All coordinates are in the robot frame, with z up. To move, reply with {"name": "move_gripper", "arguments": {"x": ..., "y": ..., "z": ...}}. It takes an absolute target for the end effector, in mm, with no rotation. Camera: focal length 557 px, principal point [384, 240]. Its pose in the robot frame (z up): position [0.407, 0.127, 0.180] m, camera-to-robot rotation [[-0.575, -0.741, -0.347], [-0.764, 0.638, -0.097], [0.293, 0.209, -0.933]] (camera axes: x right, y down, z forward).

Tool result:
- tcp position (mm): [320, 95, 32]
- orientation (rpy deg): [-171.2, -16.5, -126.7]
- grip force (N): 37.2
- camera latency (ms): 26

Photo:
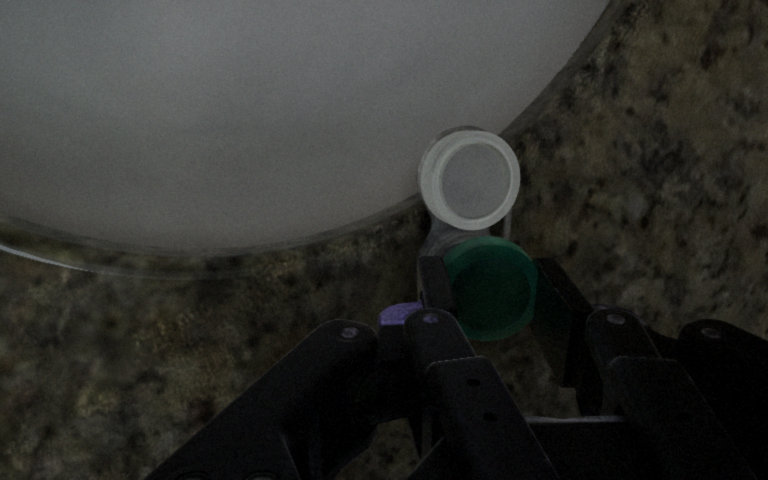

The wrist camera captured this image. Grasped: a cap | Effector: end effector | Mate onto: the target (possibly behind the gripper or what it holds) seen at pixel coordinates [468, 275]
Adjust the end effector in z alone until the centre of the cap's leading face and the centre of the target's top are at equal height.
{"name": "move_gripper", "arguments": {"x": 320, "y": 95, "z": 22}}
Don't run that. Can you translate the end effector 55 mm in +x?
{"name": "move_gripper", "arguments": {"x": 375, "y": 95, "z": 32}}
